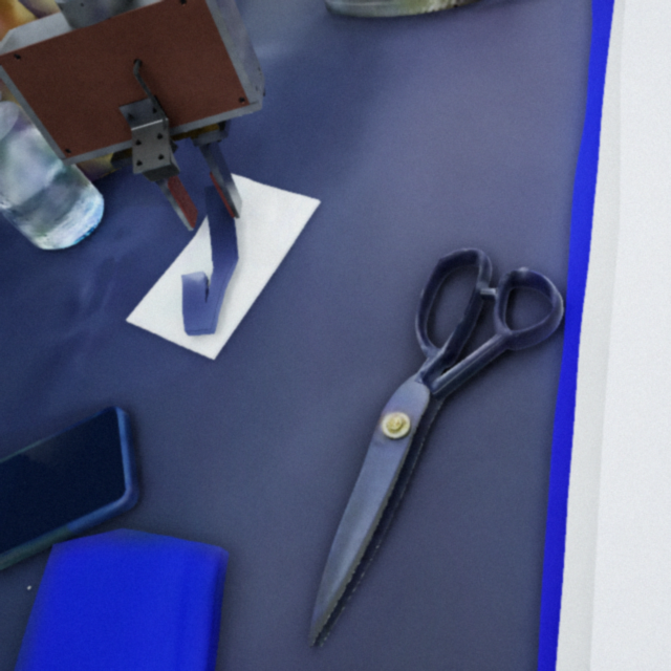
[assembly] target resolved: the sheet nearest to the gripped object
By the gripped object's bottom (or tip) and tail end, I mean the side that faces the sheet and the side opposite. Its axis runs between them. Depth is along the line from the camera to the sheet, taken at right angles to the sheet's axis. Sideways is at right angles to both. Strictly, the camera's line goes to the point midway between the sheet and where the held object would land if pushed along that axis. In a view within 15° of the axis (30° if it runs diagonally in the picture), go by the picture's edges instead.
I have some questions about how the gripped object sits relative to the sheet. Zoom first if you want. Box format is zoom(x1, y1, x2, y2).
zoom(50, 100, 400, 450)
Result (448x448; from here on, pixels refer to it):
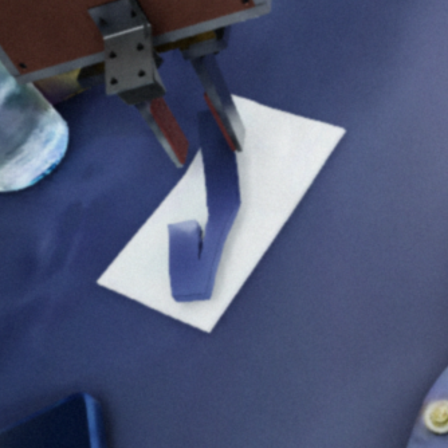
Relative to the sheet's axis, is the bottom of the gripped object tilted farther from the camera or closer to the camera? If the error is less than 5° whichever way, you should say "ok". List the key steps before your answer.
Bottom at (210, 201)
10 mm back along its center line: (203, 190)
If it were straight, that would be at (202, 190)
The difference has a component of 0.6 px closer to the camera
At about 1.05 px/mm, that's 0.6 / 1.05 = 0.6 mm
Its tail end leans asin(0.6 / 10) = 3° that way, so its bottom points farther from the camera
=> ok
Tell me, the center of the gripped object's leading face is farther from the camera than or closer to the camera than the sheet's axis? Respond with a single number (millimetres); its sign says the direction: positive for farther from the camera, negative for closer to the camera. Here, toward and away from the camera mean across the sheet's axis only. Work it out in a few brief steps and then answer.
Bottom at (210, 201), sheet at (221, 199)
Gap along the axis ≈ 7.9 mm
Pushed straight on, it lands at (216, 209)
Its miss has a component of 5.6 px closer to the camera
Scale that way ≈ 1.04 px/mm
Offset = 5.6 / 1.04 = 5.4 mm
=> -5.4
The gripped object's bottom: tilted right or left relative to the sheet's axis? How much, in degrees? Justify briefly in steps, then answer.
Bottom at (210, 201)
10 mm back along its center line: (203, 190)
If it were straight, that would be at (202, 190)
The difference has a component of 0.4 px right
At about 1.68 px/mm, that's 0.4 / 1.68 = 0.2 mm
Its tail end leans asin(0.2 / 10) = 1° that way, so its bottom points left
=> Left, 1°
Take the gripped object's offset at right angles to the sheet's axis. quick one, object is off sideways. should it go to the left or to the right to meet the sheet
to the right
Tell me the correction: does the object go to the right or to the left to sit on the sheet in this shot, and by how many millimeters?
To the right, 5.9 millimeters
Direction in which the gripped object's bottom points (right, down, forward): [0.28, 0.53, 0.80]
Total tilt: 4°
